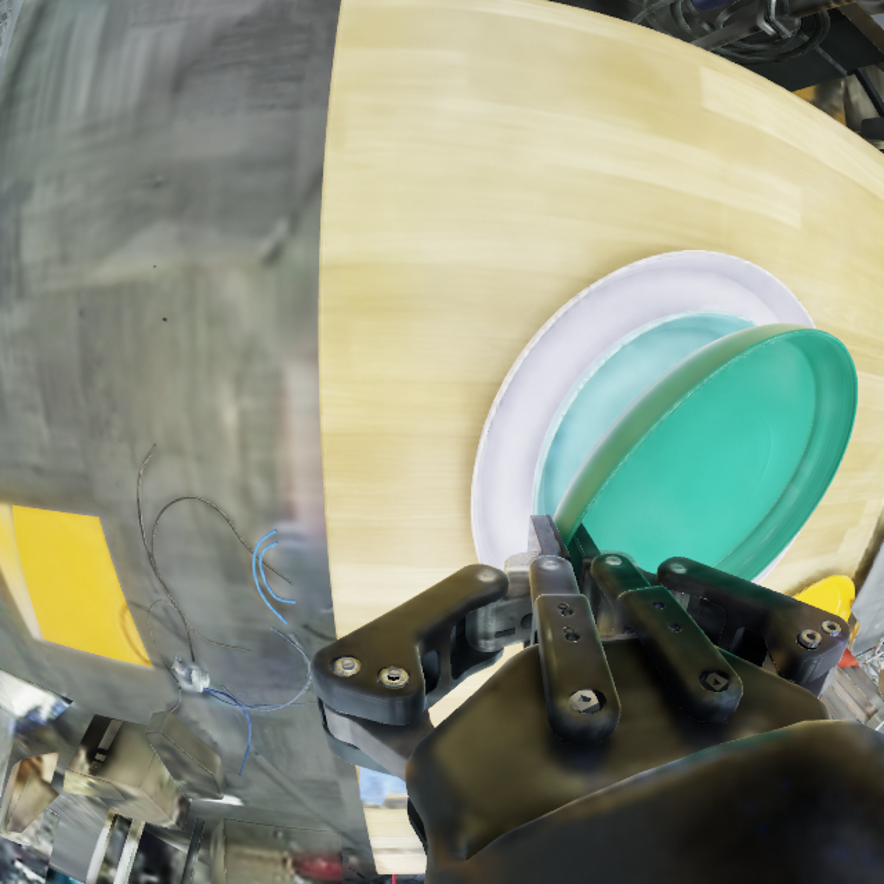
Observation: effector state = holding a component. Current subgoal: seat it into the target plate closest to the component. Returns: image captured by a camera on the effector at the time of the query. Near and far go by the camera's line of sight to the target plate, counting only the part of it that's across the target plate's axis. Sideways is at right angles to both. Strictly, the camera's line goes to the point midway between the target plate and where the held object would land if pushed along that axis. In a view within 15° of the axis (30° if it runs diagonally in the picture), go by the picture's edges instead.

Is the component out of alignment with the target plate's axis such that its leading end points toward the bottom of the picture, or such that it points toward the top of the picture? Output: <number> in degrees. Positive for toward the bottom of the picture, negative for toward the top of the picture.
-7

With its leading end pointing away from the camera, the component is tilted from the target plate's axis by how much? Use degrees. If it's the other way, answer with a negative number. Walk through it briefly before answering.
Leading end at [701, 492]
20 mm back along its center line: [726, 520]
If it were straight, that would be at [725, 512]
The difference has a component of 7.5 px further from the camera
At about 1.39 px/mm, that's 7.5 / 1.39 = 5.4 mm
Its rear end leans asin(5.4 / 20) = 16° that way, so its leading end points nearer to the camera
So: -16

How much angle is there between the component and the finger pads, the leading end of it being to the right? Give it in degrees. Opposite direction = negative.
-17

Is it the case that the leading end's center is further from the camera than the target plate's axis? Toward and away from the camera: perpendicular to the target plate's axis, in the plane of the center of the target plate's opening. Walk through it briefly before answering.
Leading end at [701, 492], target plate at [695, 485]
Gap along the axis ≈ 25.3 mm
Pushed straight in, it lands at [674, 470]
Its miss has a component of 25.5 px nearer to the camera
Scale that way ≈ 1.35 px/mm
Offset = 25.5 / 1.35 = 18.9 mm
So: No
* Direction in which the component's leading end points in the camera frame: [-0.24, -0.56, 0.79]
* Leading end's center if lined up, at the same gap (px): [721, 507]
